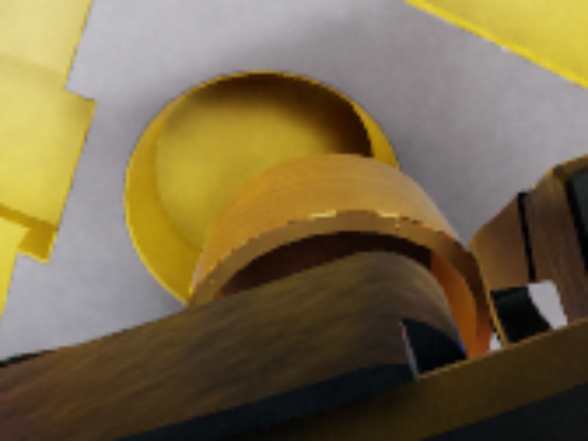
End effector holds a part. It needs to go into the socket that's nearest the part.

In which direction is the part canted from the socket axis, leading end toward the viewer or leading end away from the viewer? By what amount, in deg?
Toward, 9°
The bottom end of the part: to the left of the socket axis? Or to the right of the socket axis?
Right
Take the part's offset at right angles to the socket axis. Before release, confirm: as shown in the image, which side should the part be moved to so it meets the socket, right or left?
Left
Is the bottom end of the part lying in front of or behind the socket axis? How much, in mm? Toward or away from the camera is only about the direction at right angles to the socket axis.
Behind, 9 mm
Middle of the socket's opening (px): (263, 209)
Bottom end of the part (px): (324, 258)
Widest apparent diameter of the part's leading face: 242 px
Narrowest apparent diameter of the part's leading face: 191 px
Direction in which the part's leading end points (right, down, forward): [-0.11, -0.54, 0.83]
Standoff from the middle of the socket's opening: 6 mm
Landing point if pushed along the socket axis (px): (322, 244)
